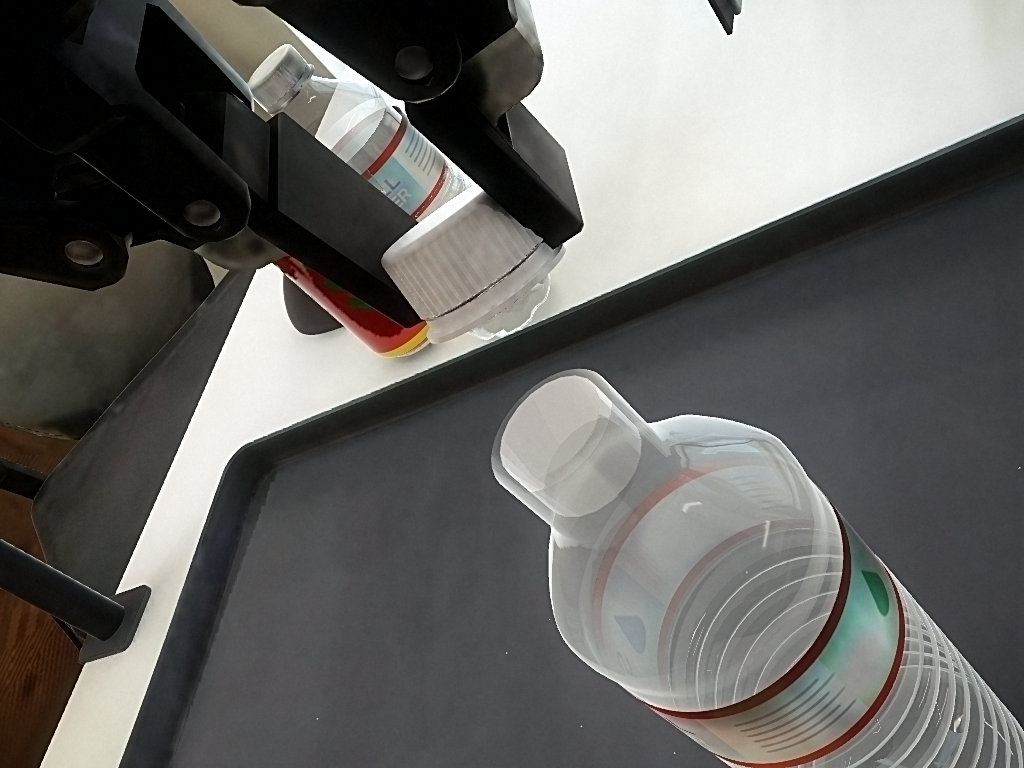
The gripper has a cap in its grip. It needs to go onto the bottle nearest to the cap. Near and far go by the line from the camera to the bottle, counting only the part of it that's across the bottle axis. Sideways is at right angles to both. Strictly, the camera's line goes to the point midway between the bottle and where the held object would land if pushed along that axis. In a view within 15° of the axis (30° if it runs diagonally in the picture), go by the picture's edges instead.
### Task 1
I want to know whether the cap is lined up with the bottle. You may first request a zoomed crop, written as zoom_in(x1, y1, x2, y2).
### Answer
zoom_in(380, 120, 830, 570)
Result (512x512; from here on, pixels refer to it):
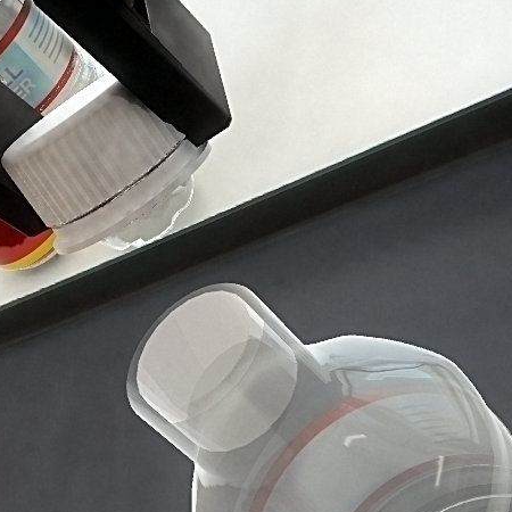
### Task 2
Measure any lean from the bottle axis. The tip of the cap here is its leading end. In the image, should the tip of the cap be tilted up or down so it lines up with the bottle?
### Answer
up
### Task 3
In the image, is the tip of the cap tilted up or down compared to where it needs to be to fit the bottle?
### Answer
down
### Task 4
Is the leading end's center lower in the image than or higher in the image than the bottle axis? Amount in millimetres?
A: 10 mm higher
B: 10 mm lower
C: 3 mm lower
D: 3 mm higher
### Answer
A
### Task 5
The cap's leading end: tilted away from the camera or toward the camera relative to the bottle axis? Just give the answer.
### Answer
toward
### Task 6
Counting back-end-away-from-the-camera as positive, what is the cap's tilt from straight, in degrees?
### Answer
19 degrees
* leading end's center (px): (135, 200)
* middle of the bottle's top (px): (191, 347)
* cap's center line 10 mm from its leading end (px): (95, 144)
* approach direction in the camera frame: [0.60, 0.57, 0.56]
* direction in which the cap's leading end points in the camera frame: [0.56, 0.78, 0.27]
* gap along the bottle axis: 25 mm
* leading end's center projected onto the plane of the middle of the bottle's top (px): (229, 297)
